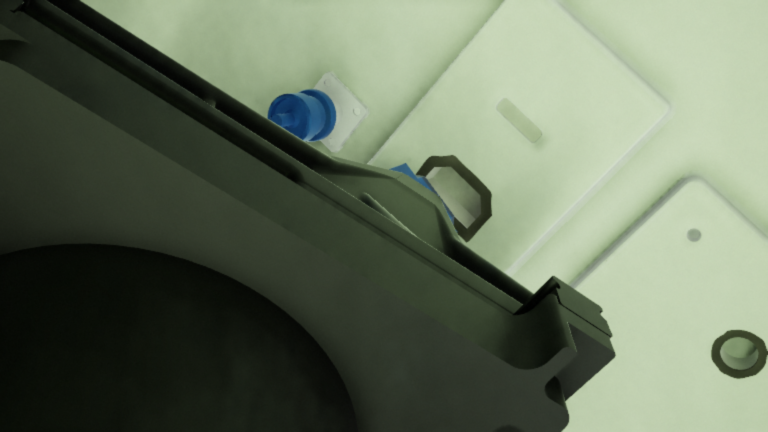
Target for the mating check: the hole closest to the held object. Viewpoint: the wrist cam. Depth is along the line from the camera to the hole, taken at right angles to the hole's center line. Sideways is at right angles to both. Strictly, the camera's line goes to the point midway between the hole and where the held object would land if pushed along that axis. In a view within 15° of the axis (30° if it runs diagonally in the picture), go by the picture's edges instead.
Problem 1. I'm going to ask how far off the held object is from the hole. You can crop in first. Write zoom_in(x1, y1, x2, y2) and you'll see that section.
zoom_in(350, 110, 480, 240)
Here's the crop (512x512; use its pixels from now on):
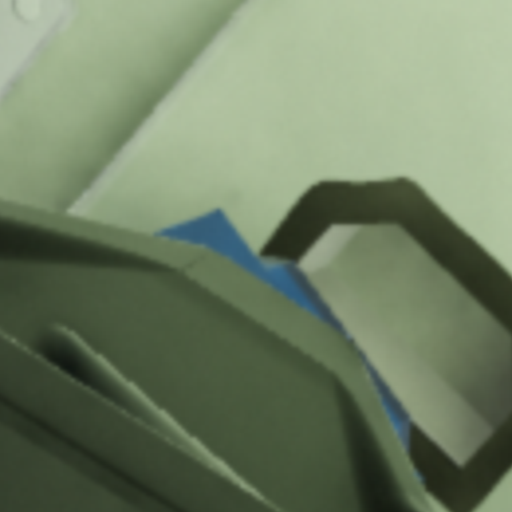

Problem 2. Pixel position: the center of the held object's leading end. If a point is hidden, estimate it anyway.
[307, 374]

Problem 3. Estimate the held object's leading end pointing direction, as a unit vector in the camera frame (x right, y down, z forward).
[0.39, -0.18, 0.90]

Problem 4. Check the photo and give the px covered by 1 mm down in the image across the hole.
14.3

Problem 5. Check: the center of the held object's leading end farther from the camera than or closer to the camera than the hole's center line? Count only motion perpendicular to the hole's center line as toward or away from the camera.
farther

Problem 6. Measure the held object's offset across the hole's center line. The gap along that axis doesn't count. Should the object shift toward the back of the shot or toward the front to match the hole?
Toward the front

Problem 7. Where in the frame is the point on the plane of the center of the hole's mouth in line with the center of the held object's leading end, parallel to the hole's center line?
[384, 335]

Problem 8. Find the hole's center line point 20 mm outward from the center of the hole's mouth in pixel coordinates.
[313, 379]

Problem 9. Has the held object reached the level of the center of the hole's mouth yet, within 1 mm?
no

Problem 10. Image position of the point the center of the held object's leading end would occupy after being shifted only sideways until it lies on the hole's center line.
[334, 368]

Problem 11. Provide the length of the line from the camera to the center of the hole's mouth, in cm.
23.1 cm

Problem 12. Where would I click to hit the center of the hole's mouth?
[409, 330]
